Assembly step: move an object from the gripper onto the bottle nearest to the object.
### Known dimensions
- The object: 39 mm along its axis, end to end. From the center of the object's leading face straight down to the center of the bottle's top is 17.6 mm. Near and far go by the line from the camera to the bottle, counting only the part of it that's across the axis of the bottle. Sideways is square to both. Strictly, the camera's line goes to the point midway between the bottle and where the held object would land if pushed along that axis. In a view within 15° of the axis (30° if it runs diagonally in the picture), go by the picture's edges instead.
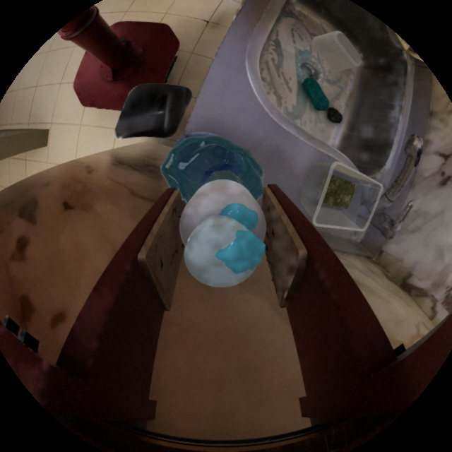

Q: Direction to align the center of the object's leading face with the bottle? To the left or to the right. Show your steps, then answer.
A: Leading end at (222, 213), bottle at (229, 199)
Gap along the axis ≈ 17.6 mm
Pushed straight on, it lands at (217, 199)
Its miss has a component of 11.2 px to the left
Scale that way ≈ 1.84 px/mm
Offset = 11.2 / 1.84 = 6.1 mm
=> right
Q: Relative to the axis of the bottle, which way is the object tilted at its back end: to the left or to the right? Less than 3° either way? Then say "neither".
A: left
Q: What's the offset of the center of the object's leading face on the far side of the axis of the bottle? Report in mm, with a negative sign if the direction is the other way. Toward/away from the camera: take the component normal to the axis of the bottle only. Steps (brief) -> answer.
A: Leading end at (222, 213), bottle at (229, 199)
Gap along the axis ≈ 17.6 mm
Pushed straight on, it lands at (217, 199)
Its miss has a component of 5.0 px nearer to the camera
Scale that way ≈ 1.68 px/mm
Offset = 5.0 / 1.68 = 3.0 mm
=> -3.0
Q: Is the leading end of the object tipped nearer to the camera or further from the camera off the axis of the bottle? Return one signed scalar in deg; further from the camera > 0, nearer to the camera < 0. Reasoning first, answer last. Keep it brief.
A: Leading end at (222, 213)
30 mm back along its center line: (222, 243)
If it were straight, that would be at (239, 254)
The difference has a component of 16.1 px nearer to the camera
At about 2.57 px/mm, that's 16.1 / 2.57 = 6.3 mm
Its back end leans asin(6.3 / 30) = 12° that way, so its leading end points further from the camera
=> 12
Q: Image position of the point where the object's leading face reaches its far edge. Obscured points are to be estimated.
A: (236, 241)
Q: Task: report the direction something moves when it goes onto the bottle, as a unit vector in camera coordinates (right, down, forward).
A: [-0.19, -0.49, 0.85]
